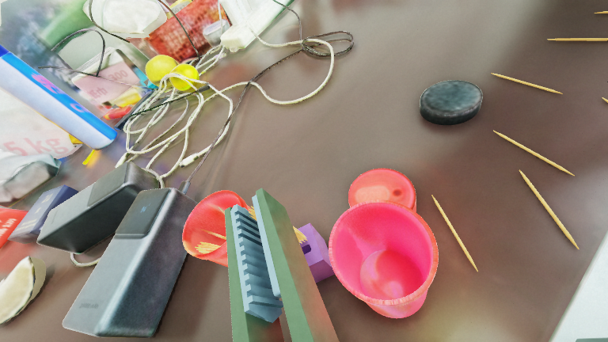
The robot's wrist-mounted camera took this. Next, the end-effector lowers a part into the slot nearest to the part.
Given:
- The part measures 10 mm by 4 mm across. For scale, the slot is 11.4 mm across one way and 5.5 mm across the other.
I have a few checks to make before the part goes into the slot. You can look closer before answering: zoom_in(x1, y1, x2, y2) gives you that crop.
zoom_in(240, 180, 340, 280)
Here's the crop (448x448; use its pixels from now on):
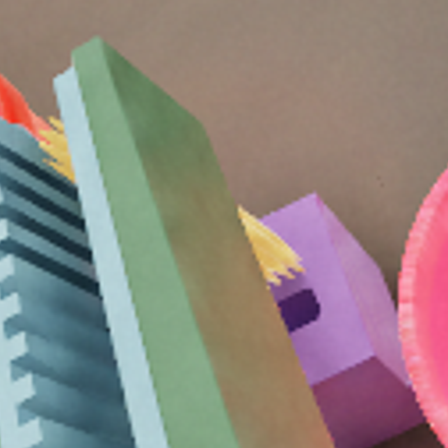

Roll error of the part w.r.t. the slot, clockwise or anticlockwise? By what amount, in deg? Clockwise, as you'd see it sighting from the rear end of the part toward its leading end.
1° anticlockwise

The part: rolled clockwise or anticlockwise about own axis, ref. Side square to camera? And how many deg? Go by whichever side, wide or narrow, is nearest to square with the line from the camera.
32° clockwise

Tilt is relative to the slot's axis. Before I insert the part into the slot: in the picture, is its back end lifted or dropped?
Dropped

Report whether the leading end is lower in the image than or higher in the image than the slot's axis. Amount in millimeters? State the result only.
5 mm higher

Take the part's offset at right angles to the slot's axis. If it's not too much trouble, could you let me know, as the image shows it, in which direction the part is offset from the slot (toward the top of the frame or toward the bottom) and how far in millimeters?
Toward the top of the frame, 5 mm

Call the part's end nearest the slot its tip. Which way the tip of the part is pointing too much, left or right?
It points too much to the right.

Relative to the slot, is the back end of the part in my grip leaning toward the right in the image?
No
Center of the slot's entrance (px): (285, 316)
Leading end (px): (280, 278)
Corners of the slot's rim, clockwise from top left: (247, 316), (312, 284), (323, 316), (257, 348)
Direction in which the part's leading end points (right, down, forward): [0.41, 0.52, 0.75]
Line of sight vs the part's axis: 29°
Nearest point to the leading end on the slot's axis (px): (277, 309)
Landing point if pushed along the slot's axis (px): (288, 285)
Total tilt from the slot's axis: 4°
